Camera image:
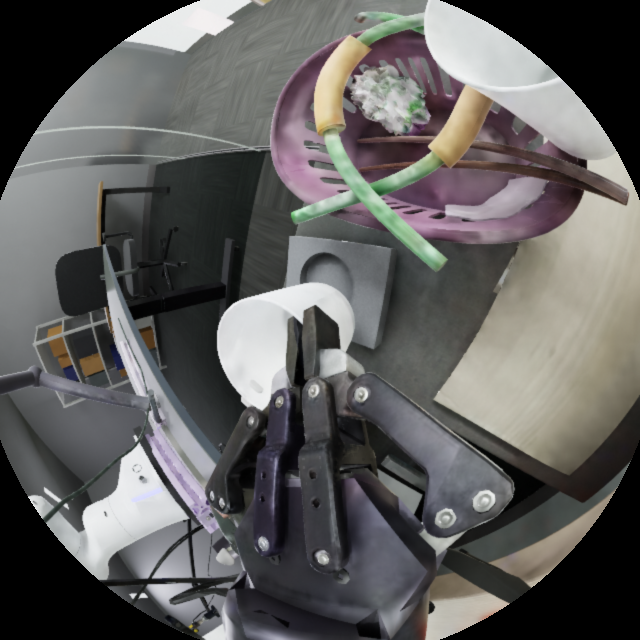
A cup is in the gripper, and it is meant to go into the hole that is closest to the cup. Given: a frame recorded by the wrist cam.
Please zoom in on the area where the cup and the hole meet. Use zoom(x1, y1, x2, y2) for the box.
zoom(140, 160, 460, 480)
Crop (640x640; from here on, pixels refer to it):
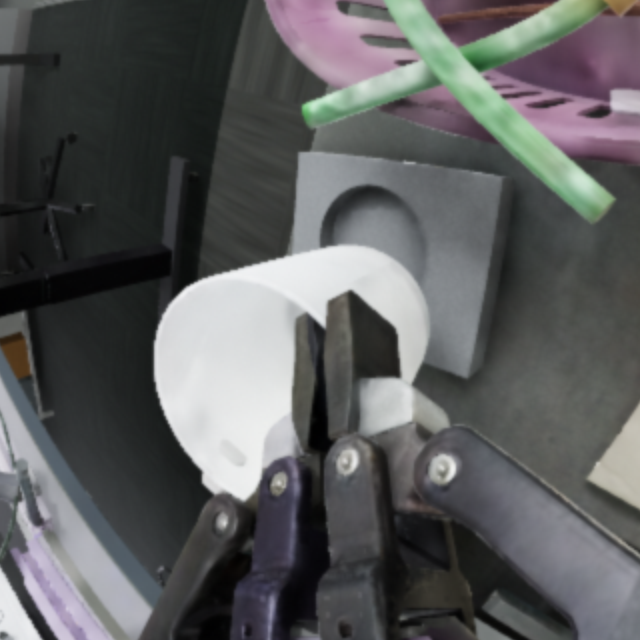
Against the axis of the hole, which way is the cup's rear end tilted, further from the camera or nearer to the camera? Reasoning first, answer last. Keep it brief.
Leading end at (356, 319)
50 mm back along its center line: (304, 361)
If it were straight, that would be at (272, 355)
The difference has a component of 24.1 px nearer to the camera
At about 1.94 px/mm, that's 24.1 / 1.94 = 12.4 mm
Its rear end leans asin(12.4 / 50) = 14° that way, so its leading end points further from the camera
Answer: nearer
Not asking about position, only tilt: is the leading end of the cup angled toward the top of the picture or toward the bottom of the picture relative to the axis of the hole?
up
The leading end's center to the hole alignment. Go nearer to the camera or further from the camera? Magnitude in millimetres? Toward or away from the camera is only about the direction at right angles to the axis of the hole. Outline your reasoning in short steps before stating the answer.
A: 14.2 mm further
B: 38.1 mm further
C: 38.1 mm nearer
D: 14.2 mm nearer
Leading end at (356, 319), hole at (369, 249)
Gap along the axis ≈ 44.5 mm
Pushed straight in, it lands at (408, 298)
Its miss has a component of 23.1 px nearer to the camera
Scale that way ≈ 1.63 px/mm
Offset = 23.1 / 1.63 = 14.2 mm
Answer: A
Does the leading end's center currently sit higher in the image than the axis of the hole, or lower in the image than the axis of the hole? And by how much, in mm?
lower, 29.8 mm
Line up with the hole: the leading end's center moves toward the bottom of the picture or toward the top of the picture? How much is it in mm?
up, 29.8 mm
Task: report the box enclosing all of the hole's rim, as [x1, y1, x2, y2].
[320, 184, 426, 311]
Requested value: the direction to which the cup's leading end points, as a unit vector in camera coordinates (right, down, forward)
[0.34, -0.28, 0.90]
